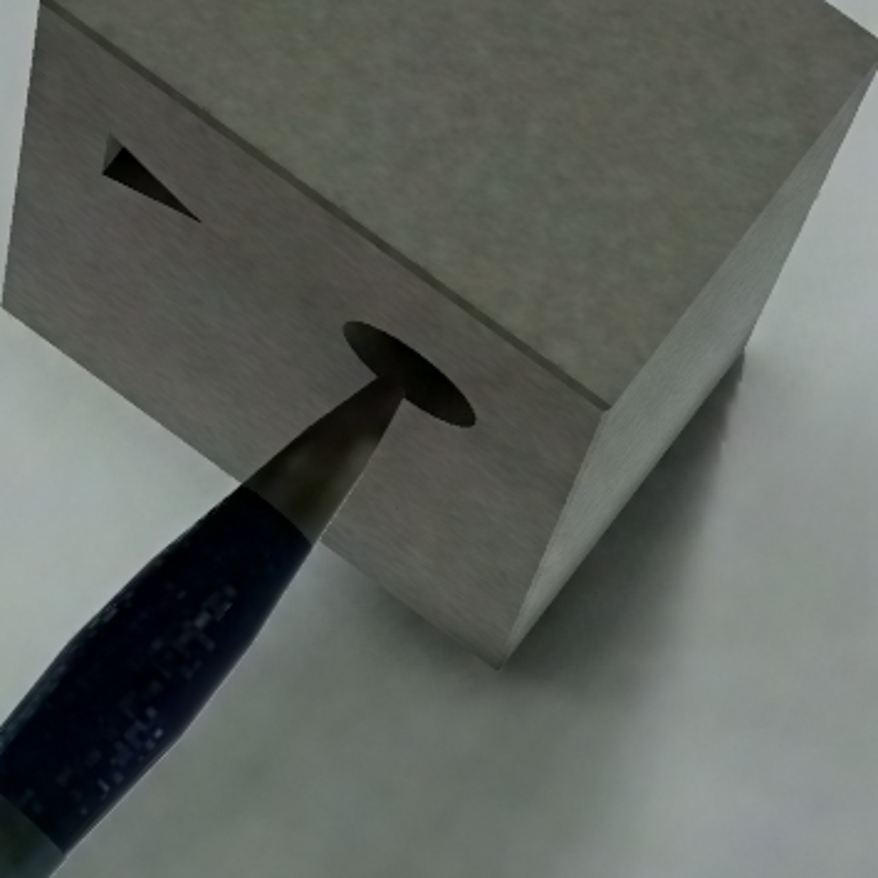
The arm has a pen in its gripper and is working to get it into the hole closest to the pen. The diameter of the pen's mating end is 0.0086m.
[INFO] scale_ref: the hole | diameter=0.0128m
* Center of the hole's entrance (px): (409, 374)
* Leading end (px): (394, 383)
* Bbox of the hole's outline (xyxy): [342, 320, 476, 427]
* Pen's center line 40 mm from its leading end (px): (58, 764)
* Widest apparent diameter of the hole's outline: 165 px
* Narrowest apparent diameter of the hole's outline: 45 px
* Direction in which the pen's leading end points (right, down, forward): [0.66, -0.74, 0.12]

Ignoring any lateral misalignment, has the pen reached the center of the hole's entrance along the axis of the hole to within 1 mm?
Yes
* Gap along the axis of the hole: 0.2 mm
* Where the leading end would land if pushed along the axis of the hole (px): (395, 381)
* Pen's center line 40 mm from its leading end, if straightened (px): (88, 778)

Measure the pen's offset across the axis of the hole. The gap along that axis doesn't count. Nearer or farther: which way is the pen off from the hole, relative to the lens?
Farther

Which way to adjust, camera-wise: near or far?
Near.

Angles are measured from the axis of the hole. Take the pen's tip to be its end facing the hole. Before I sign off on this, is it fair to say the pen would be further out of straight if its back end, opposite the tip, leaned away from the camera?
Yes

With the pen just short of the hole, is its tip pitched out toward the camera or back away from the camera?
Out toward the camera
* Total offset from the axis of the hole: 4.1 mm
